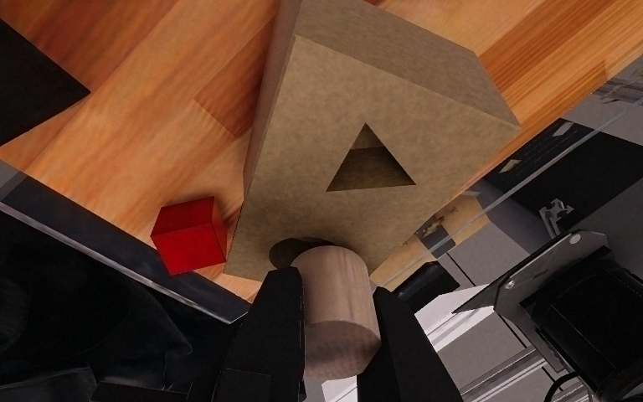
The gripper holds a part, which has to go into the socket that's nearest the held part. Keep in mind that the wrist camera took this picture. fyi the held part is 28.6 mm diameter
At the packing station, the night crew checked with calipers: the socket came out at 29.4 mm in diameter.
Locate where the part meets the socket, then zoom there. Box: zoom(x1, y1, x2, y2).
zoom(200, 202, 400, 402)
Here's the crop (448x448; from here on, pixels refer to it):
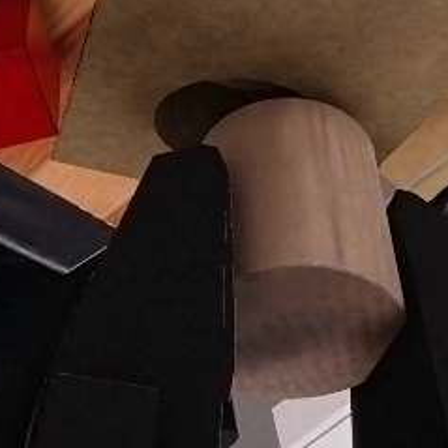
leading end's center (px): x=286, y=164
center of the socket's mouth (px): x=240, y=129
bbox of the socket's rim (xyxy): [153, 78, 328, 171]
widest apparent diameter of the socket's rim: 175 px
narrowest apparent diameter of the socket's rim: 92 px
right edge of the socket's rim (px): x=328, y=134
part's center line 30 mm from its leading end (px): x=294, y=338
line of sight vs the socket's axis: 59°
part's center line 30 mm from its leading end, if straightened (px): x=278, y=367
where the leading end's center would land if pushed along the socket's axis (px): x=287, y=130
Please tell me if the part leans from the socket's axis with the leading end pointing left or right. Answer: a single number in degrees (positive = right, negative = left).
-3
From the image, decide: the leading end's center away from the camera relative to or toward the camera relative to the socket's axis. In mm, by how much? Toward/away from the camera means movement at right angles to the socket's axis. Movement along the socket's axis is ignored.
toward, 0.6 mm
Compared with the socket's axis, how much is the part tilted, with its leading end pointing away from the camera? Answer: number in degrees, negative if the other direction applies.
16
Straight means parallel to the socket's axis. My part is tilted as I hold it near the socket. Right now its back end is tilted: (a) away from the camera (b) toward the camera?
b
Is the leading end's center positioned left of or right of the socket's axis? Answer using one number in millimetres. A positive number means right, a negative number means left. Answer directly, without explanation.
7.8
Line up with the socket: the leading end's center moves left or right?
left
